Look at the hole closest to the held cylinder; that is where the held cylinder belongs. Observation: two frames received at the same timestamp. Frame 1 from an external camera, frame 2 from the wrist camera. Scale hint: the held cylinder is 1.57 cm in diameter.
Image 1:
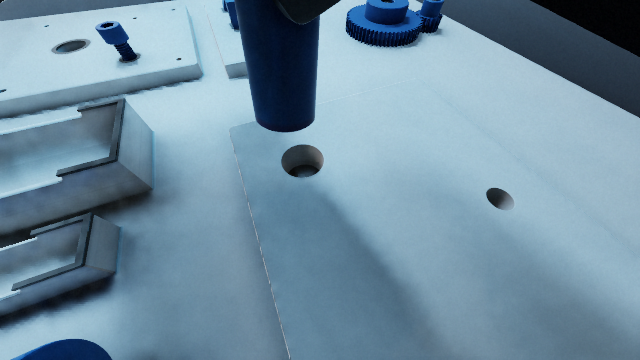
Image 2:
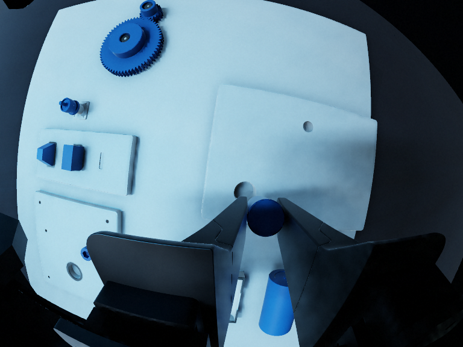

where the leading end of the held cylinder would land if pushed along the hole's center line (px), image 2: [251, 200]
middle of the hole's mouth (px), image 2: [245, 192]
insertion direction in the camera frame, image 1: [-0.01, 0.55, 0.83]
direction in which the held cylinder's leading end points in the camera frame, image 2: [0.06, 0.08, 1.00]
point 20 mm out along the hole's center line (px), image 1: [298, 120]
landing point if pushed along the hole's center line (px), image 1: [294, 175]
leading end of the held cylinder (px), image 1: [285, 116]
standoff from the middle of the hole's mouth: 27 mm
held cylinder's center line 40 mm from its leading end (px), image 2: [264, 215]
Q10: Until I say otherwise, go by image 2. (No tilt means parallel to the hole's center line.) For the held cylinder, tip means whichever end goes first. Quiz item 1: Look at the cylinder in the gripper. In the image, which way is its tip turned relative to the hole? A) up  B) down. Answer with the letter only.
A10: B
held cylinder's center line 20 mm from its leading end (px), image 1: [280, 26]
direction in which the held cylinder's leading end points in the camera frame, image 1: [-0.06, 0.69, 0.72]
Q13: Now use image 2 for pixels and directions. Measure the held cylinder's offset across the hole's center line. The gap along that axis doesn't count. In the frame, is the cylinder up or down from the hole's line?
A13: It's down from the line in the frame.
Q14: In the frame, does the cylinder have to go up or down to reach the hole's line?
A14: It has to go up in the frame.
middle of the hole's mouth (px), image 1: [302, 159]
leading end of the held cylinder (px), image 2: [258, 208]
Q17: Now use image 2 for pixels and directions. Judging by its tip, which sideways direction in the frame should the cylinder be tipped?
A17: Left
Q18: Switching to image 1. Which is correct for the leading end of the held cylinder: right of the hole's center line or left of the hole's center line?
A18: left
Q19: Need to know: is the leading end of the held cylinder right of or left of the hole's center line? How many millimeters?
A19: left, 4 mm
